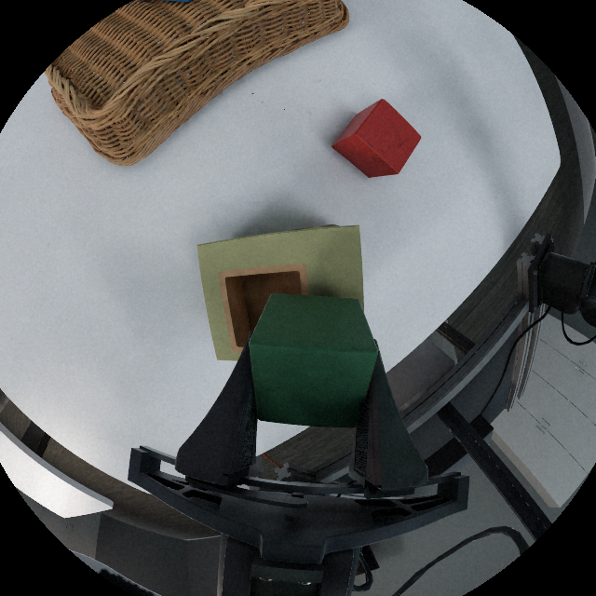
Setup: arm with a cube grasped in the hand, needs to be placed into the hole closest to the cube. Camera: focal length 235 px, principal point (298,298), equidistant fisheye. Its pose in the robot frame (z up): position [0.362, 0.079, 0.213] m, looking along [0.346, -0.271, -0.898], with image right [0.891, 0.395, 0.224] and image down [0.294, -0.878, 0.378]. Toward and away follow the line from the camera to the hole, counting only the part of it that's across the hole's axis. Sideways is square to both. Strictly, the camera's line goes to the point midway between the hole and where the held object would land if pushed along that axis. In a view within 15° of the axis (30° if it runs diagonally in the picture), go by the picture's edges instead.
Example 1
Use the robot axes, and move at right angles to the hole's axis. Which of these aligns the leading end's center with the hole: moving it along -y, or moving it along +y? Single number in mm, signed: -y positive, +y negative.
5.3
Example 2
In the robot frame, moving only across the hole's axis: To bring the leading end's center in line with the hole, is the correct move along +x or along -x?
-x
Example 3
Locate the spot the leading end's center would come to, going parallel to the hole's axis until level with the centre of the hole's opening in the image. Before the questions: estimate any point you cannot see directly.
(314,326)
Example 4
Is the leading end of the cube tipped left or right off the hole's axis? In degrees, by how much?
8 degrees left
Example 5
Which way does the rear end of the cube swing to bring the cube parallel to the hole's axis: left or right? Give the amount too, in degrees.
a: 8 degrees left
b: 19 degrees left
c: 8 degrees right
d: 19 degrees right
a
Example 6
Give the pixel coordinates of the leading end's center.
(312,333)
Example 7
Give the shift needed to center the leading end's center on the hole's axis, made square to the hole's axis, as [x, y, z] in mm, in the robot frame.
[-30.3, -5.3, -13.5]
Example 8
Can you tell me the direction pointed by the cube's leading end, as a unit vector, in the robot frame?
[0.28, 0.13, -0.95]
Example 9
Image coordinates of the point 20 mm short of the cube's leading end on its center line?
(311,353)
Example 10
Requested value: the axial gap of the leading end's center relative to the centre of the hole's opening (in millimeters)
11.0
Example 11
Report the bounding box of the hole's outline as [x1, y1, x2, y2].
[224, 270, 306, 347]
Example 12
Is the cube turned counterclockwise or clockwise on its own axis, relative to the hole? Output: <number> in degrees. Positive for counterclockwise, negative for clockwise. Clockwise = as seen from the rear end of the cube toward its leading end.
-9
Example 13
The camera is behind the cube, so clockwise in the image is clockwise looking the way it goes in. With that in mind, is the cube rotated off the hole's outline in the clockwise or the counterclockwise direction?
It's rotated off in the clockwise direction.
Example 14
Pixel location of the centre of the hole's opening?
(265,312)
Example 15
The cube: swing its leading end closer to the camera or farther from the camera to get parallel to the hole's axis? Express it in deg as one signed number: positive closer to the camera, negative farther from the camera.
-7
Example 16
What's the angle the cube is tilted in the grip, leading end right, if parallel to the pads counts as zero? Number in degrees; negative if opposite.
0
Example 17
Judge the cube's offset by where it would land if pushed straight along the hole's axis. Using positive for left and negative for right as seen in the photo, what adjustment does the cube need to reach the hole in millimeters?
+32.3 mm
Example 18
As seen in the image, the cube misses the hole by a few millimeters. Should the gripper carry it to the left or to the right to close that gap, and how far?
To the left, 32.3 mm
